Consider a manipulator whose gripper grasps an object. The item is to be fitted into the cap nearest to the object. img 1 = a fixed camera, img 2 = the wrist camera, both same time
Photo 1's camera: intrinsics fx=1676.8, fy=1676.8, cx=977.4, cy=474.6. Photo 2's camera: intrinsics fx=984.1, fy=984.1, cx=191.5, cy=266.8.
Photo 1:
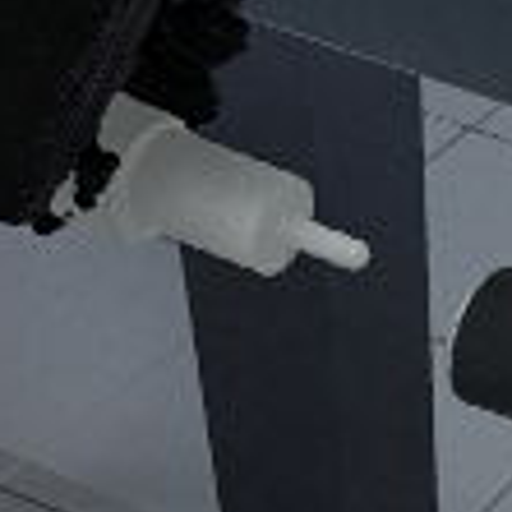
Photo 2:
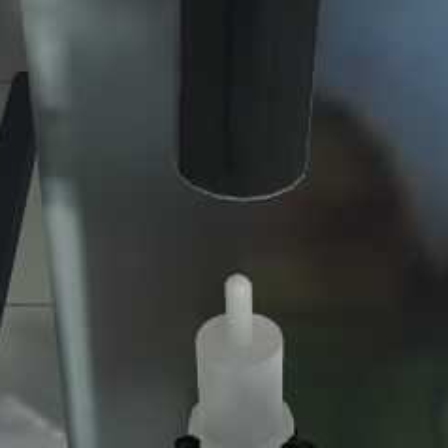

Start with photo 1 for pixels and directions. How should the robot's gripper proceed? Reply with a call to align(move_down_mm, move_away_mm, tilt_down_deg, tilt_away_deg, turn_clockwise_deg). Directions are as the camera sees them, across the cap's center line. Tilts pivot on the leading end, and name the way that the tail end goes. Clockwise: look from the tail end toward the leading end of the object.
align(2.0, 1.8, 2, 6, 0)
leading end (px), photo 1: x=367, y=260
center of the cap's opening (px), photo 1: x=484, y=332
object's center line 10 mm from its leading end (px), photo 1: x=239, y=209
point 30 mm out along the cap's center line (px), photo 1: x=124, y=202
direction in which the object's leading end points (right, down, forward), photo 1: [0.93, 0.37, -0.04]
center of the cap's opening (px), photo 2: x=240, y=163
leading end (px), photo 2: x=237, y=276
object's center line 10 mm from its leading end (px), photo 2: x=240, y=369
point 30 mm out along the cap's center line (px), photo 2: x=228, y=417
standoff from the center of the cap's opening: 9.3 mm
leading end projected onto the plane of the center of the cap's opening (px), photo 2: x=242, y=184
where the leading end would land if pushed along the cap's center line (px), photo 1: x=483, y=301
